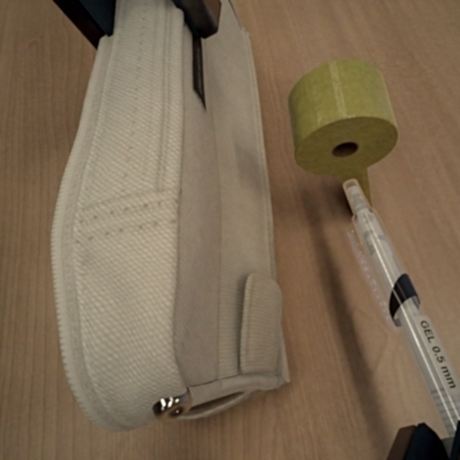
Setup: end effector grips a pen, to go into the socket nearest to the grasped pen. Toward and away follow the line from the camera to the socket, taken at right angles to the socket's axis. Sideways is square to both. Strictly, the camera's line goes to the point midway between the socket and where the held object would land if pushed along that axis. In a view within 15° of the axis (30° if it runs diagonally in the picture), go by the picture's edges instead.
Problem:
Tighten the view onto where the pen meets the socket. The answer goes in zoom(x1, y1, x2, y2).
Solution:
zoom(270, 100, 430, 260)
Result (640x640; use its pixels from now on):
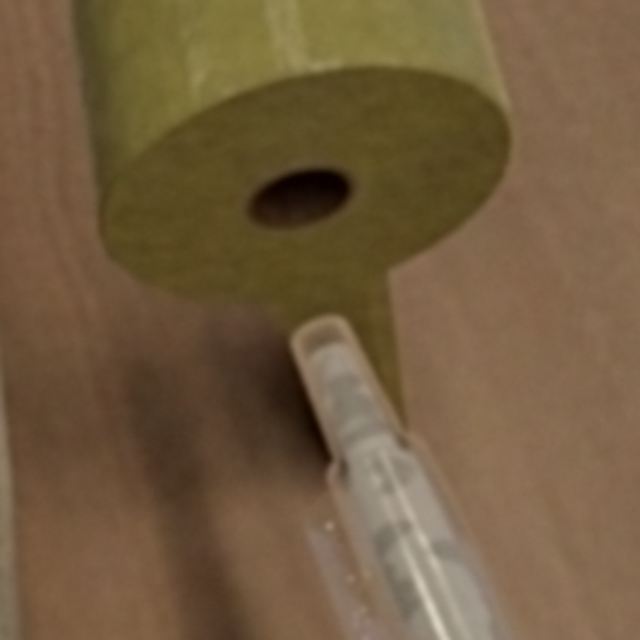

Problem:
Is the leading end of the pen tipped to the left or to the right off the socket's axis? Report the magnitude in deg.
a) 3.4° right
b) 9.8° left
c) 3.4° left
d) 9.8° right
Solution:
b

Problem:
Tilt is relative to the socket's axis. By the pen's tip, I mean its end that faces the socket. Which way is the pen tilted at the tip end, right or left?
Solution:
Left

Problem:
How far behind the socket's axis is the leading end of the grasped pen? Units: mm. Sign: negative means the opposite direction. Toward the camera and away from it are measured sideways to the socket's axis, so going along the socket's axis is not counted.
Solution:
10.3

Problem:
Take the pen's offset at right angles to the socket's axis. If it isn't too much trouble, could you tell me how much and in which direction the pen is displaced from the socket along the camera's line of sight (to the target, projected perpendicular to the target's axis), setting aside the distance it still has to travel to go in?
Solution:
10.3 mm away from the camera

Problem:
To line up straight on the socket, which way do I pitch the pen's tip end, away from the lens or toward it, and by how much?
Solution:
Toward the lens, 7.4°
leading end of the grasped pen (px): [318, 333]
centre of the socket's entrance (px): [300, 198]
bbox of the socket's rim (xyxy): [252, 169, 350, 226]
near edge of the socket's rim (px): [295, 172]
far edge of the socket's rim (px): [305, 223]
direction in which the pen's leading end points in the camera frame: [-0.16, -0.82, 0.55]
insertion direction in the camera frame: [-0.05, -0.92, 0.39]
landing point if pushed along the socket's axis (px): [302, 255]
